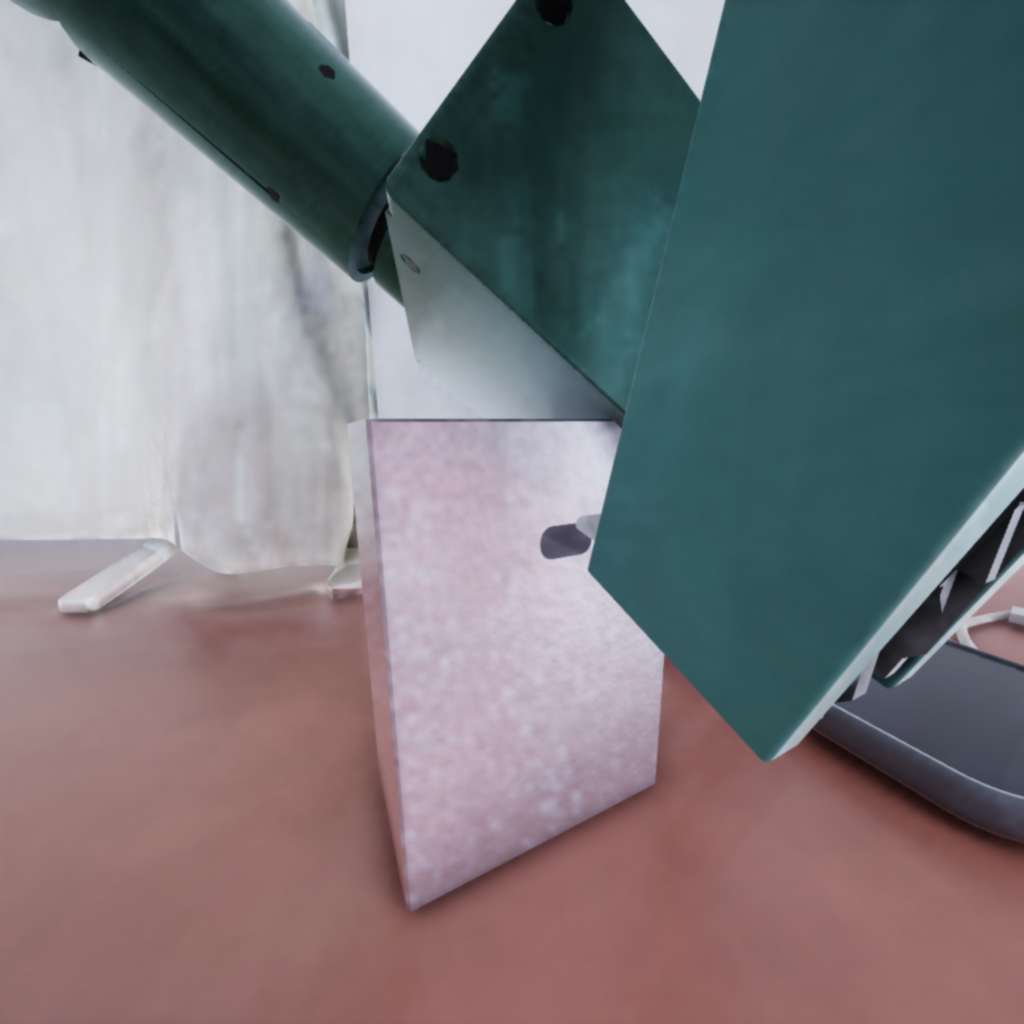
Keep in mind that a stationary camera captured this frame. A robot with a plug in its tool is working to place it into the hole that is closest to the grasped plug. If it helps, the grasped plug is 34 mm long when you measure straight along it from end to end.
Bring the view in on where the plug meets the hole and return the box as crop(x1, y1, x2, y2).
crop(470, 390, 660, 580)
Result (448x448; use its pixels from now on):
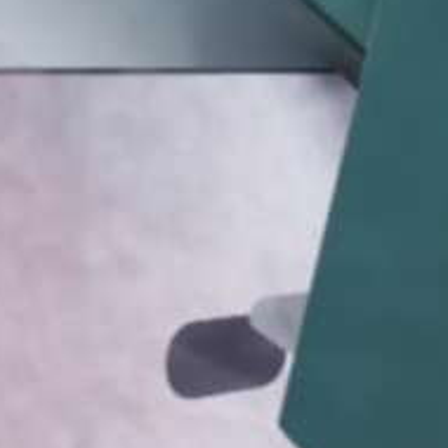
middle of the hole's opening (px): (228, 355)
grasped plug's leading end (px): (297, 306)
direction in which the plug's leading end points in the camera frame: [-0.43, -0.38, 0.82]
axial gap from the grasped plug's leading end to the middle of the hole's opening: 11 mm
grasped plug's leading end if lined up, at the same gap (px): (313, 391)
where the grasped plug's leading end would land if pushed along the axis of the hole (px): (212, 280)
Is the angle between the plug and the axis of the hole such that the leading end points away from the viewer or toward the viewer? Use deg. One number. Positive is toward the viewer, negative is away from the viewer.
5
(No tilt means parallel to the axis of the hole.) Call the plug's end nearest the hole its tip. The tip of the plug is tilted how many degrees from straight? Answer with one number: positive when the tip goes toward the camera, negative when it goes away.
+5°
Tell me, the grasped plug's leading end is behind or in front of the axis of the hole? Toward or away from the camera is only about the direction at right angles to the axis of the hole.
in front
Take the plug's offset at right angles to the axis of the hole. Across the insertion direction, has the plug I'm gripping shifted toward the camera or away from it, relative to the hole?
It has shifted toward the camera.
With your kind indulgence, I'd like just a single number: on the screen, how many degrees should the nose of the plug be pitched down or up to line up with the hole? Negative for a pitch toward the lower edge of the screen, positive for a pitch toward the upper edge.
-11°
